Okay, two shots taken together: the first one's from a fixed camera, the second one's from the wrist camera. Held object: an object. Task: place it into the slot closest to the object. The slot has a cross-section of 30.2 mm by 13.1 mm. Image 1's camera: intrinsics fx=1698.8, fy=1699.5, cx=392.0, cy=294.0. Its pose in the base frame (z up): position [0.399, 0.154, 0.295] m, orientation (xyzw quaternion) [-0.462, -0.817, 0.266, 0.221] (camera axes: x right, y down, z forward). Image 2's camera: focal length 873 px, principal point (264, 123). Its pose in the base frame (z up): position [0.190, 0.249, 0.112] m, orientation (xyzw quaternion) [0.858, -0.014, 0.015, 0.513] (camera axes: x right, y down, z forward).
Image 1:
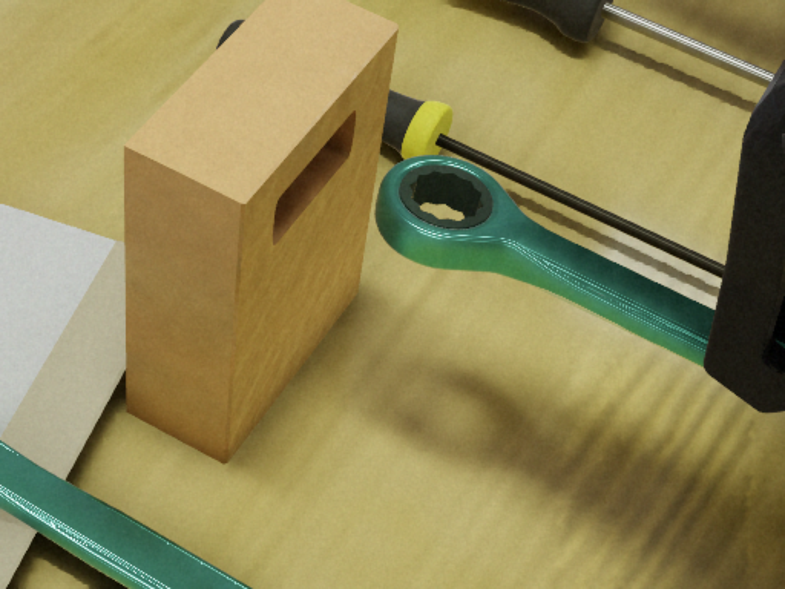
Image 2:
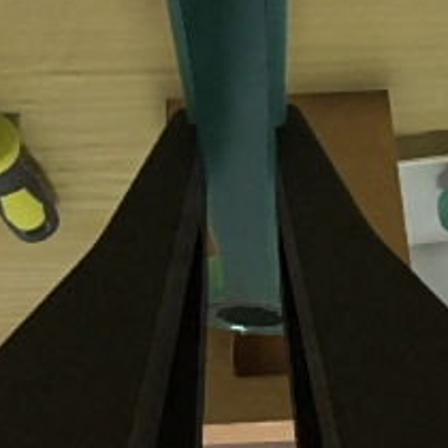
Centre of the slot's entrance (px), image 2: (299, 344)
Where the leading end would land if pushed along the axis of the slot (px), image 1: (338, 161)
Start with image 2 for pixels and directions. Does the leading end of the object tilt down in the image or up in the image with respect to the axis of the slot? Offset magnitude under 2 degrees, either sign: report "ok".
ok
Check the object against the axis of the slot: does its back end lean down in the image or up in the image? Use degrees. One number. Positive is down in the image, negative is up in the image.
0
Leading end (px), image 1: (383, 183)
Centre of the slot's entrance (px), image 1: (315, 177)
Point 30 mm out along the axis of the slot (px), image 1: (455, 244)
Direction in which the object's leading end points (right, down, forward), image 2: [0.01, 0.48, 0.88]
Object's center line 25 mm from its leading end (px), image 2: (250, 276)
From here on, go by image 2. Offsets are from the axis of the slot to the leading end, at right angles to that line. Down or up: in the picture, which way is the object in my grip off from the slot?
up
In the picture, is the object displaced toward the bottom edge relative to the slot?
No
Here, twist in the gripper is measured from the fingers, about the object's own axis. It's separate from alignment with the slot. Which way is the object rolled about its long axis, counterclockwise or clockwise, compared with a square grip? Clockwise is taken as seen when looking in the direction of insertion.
Clockwise
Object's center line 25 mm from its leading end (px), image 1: (499, 238)
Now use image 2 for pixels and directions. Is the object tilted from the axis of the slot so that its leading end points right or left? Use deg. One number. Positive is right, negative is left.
0
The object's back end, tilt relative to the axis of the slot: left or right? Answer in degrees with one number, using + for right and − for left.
0
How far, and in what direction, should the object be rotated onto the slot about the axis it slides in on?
8 degrees counterclockwise
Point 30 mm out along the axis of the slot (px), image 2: (303, 304)
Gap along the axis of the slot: 10.1 mm
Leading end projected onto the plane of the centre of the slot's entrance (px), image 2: (254, 328)
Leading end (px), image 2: (253, 315)
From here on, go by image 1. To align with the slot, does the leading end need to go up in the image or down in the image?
Down
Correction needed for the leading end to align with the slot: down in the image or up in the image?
Down
